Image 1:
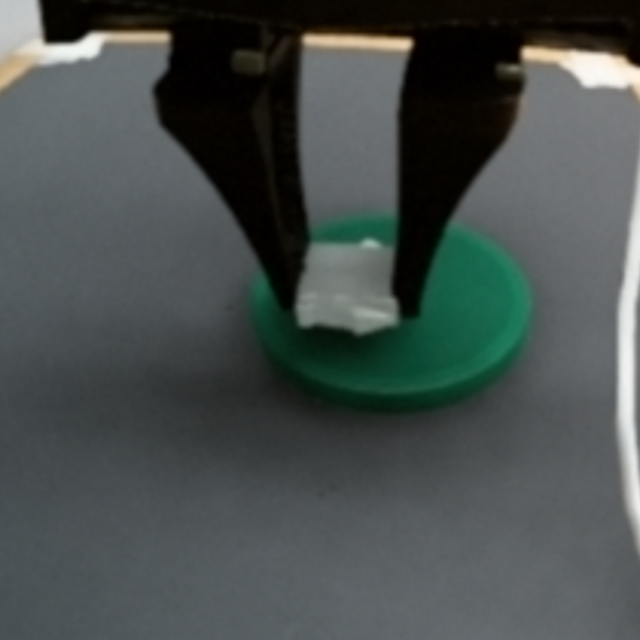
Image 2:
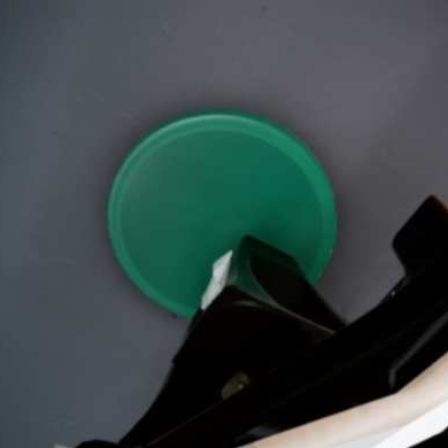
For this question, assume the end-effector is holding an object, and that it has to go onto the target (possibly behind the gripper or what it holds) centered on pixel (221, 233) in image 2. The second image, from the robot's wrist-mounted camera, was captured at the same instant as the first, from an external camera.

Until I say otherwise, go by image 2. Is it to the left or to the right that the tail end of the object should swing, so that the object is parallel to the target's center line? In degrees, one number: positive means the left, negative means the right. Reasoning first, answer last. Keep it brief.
Leading end at (247, 284)
10 mm back along its center line: (248, 300)
If it were straight, that would be at (246, 300)
The difference has a component of 1.5 px to the right
At about 2.79 px/mm, that's 1.5 / 2.79 = 0.5 mm
Its tail end leans asin(0.5 / 10) = 3° that way, so its leading end points to the left
So: 3
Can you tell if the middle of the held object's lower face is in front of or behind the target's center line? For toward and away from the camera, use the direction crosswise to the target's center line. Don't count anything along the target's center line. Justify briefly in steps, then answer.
Image 2: leading end at (247, 284), target at (221, 233)
Image 1: leading end at (352, 295), target at (390, 289)
Let g be the gap along the axis, d the offset away from image 2's camera, and s the offset to the right in image 2
s ≈ 11.6 mm
In image 2 it looks 17.6 mm out along the axis: 0.45 g + 0.89 d - 0.07 s = 17.6
In image 1 it looks -1.8 mm out along the axis: 0.79 g - 0.21 d - 0.58 s = -1.8
Solving: g = 10.3 mm, d = 15.5 mm
So: behind
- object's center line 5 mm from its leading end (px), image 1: (351, 281)
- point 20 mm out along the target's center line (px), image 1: (389, 233)
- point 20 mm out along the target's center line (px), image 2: (216, 259)
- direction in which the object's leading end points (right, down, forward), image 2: [-0.02, -0.55, 0.83]
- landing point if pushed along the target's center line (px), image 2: (247, 270)
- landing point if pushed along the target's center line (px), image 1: (354, 324)
